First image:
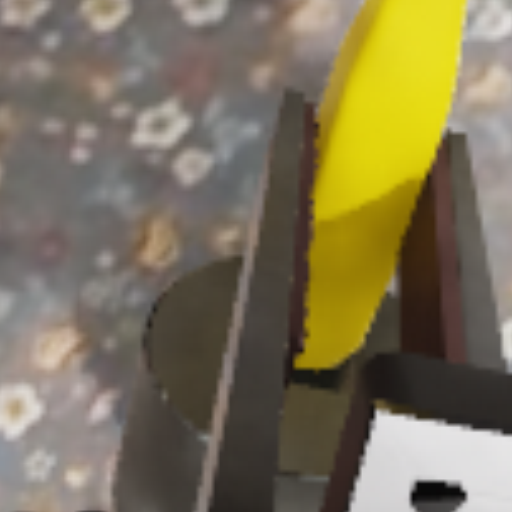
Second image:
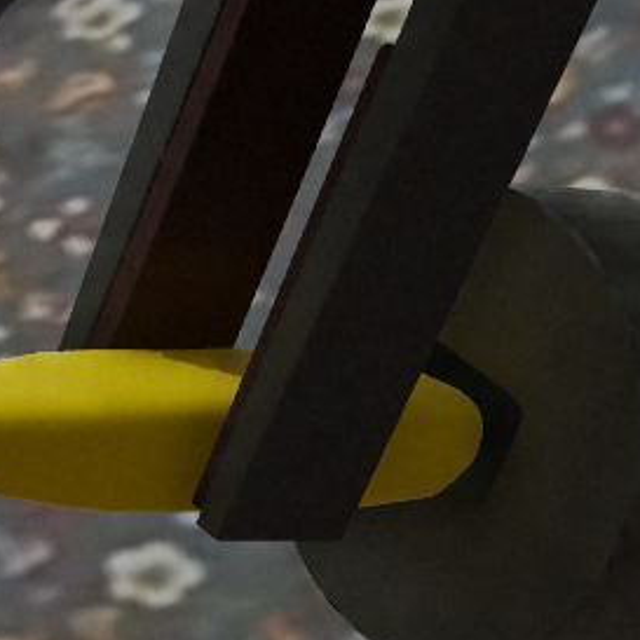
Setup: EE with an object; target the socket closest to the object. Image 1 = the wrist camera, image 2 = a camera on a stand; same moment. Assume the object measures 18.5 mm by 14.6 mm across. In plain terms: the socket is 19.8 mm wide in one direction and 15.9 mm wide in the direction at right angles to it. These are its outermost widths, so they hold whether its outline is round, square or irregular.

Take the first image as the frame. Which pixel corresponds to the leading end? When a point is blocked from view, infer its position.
[305, 349]
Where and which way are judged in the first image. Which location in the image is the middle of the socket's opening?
[305, 355]
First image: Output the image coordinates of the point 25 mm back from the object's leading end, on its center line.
[339, 246]
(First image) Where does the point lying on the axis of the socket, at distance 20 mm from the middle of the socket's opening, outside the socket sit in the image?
[332, 275]
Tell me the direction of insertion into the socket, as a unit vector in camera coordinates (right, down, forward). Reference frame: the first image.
[-0.33, 0.74, 0.59]
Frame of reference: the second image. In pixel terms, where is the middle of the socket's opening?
[446, 423]
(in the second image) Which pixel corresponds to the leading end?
[440, 425]
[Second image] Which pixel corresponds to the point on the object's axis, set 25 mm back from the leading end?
[297, 428]
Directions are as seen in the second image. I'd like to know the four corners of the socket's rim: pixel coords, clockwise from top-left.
[417, 325], [528, 408], [475, 524], [367, 438]
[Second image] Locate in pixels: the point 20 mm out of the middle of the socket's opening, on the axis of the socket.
[334, 423]
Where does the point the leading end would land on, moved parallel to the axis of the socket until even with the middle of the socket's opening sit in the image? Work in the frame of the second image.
[447, 425]
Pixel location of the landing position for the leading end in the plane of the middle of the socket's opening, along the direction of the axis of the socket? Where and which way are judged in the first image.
[304, 354]
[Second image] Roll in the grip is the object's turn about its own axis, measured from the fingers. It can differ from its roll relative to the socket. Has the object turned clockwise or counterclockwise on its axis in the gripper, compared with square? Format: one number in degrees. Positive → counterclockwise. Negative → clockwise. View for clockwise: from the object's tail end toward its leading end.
8
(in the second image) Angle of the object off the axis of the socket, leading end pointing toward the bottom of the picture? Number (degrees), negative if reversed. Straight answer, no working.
-1
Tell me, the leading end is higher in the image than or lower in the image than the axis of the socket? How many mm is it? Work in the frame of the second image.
0.2 mm lower
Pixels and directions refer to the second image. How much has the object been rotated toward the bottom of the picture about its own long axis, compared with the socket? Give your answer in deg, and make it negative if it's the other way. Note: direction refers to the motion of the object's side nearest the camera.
-10
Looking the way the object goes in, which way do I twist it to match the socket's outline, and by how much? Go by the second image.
Clockwise, 10°
